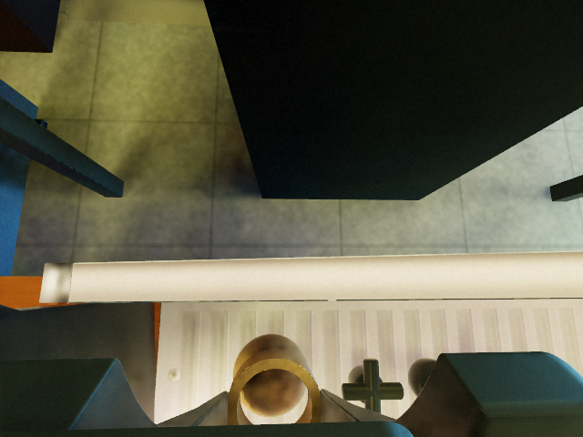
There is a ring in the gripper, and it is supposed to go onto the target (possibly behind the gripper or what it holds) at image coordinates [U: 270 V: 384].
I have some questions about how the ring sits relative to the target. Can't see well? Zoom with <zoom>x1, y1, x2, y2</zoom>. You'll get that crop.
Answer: <zoom>210, 280, 360, 430</zoom>
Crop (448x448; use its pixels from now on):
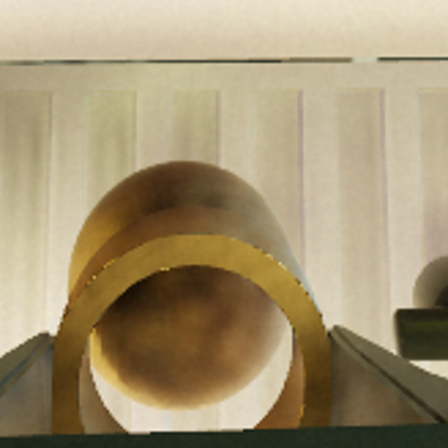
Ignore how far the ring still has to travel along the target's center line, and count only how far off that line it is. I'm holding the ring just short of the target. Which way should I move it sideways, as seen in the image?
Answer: Left.
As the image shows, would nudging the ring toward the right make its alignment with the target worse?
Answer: Yes
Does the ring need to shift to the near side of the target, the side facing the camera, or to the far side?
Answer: near
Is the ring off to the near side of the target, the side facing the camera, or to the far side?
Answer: far
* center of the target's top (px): [180, 313]
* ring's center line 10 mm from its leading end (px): [191, 368]
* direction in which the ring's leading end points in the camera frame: [-0.06, 0.14, 0.99]
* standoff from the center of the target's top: 2 mm
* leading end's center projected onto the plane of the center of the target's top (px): [191, 336]
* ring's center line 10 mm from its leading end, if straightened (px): [191, 364]
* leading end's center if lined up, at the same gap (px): [180, 318]
